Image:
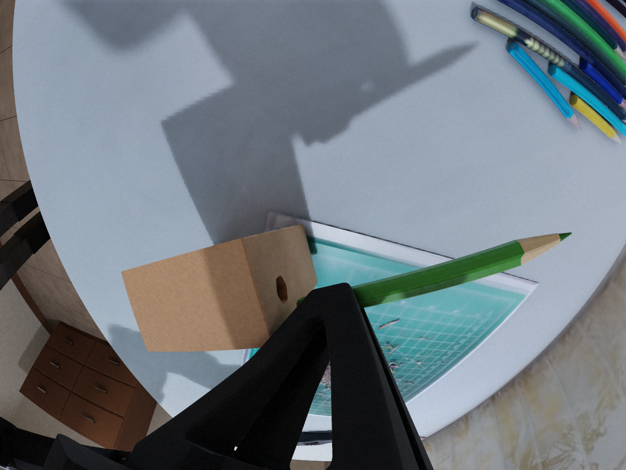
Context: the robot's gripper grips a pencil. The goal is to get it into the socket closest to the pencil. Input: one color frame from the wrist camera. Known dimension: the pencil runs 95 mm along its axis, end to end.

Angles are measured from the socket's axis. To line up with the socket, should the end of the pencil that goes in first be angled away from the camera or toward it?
toward

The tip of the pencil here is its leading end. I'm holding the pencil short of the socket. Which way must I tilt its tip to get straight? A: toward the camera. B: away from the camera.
A

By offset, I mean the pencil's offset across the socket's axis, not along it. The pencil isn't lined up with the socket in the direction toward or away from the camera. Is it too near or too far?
Too far

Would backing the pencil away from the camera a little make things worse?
Yes

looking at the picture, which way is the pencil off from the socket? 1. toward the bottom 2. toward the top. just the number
1

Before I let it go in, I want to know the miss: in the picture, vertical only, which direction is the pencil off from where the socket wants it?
Down

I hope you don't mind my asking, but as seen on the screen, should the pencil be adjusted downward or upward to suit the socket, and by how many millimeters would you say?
Upward, 8.0 mm
